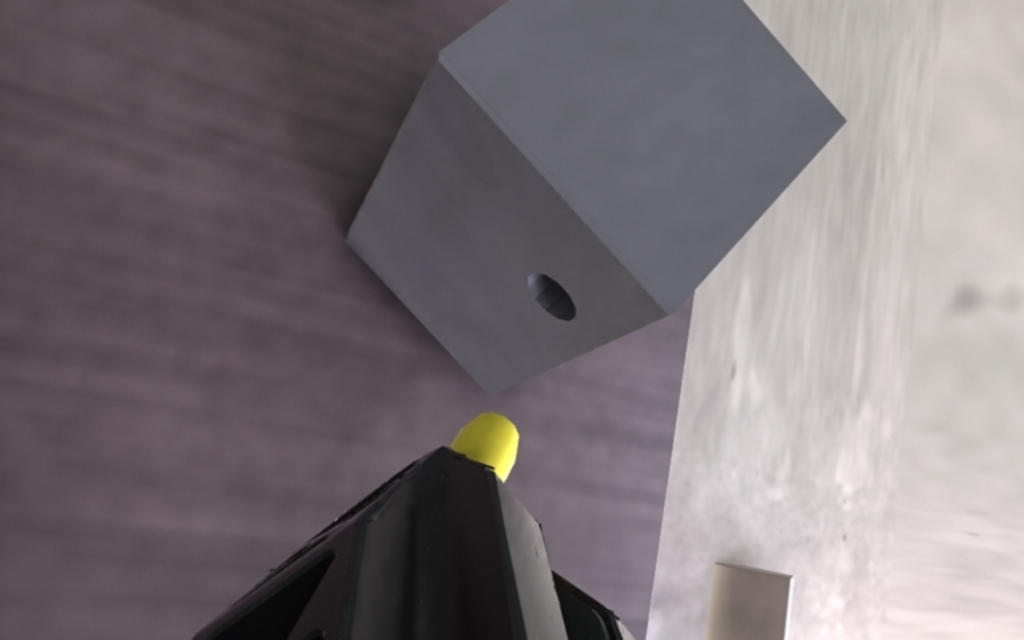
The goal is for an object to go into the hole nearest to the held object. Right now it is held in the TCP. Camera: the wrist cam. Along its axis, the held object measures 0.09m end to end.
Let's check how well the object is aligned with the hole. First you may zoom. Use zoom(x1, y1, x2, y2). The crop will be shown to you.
zoom(450, 210, 760, 520)
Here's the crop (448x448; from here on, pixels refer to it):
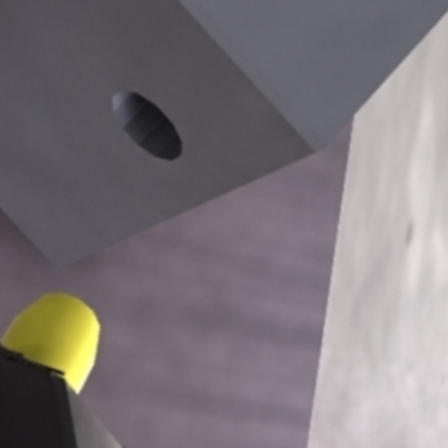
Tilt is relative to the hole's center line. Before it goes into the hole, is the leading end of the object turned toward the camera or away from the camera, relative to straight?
away
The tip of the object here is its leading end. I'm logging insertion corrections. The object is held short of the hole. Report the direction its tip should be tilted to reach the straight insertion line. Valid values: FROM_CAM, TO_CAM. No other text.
TO_CAM
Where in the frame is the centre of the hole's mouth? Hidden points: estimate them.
x=146, y=125
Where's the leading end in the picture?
x=66, y=320
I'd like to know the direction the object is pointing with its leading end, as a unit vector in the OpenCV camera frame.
[0.36, -0.54, 0.76]
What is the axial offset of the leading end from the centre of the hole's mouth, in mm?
21
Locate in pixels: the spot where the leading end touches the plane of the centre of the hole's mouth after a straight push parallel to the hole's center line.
x=203, y=176
